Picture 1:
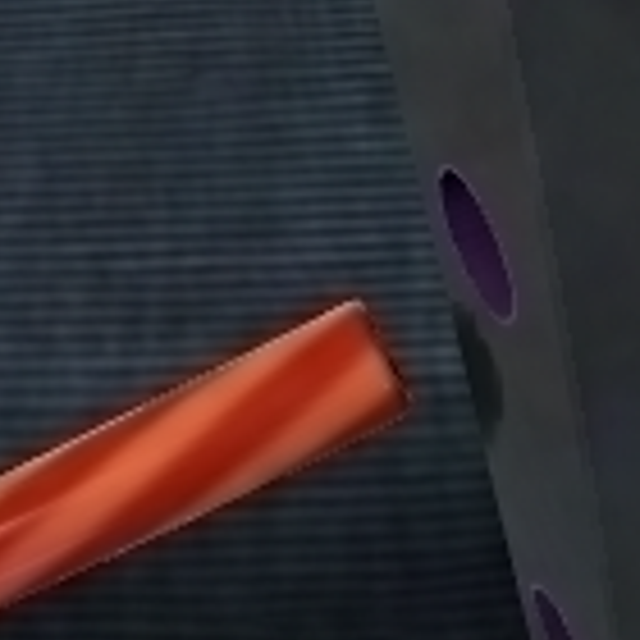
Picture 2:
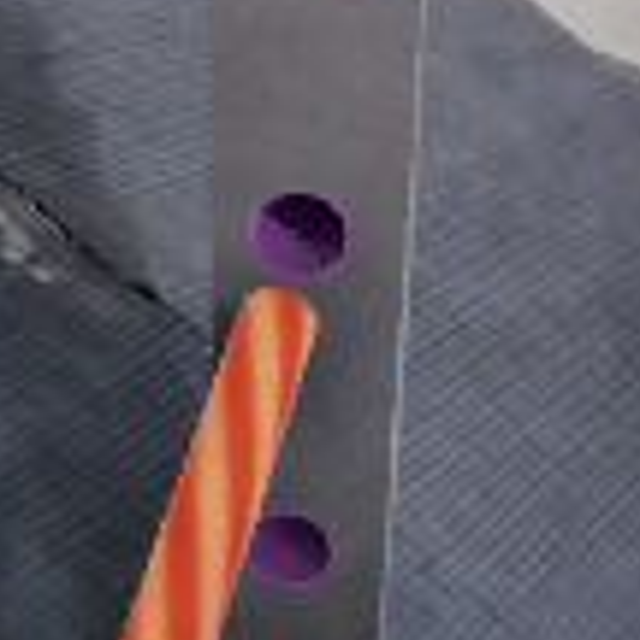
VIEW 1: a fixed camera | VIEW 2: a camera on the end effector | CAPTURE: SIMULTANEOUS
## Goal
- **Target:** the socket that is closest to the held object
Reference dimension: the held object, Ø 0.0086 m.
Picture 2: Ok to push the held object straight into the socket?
Not yet. Swing the held object's tail end 5° right and 12° closer to the camera, pivoting on its leading end. Move the held object 6.7 mm closer to the camera. Then slide it straight in.

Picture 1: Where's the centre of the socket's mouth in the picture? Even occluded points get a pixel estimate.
(475, 245)

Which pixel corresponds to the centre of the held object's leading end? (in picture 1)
(386, 353)

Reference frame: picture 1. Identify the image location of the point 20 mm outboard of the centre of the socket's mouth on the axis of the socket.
(189, 363)

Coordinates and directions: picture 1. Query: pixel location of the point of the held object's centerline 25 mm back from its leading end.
(72, 508)

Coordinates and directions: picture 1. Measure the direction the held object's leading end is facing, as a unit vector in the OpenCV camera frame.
[0.89, -0.46, 0.02]

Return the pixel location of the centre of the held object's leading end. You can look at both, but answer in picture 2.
(279, 316)

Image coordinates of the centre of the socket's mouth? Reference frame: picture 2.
(299, 234)

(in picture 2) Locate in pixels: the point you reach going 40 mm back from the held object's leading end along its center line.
(191, 575)

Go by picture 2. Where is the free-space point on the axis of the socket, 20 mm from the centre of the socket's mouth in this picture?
(283, 322)

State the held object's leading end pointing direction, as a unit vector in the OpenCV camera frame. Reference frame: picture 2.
[0.29, -0.74, 0.60]

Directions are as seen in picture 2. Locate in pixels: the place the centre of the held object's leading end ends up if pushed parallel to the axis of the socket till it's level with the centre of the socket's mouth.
(285, 284)

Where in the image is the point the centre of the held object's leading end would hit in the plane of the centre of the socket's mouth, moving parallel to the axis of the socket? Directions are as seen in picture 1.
(483, 311)
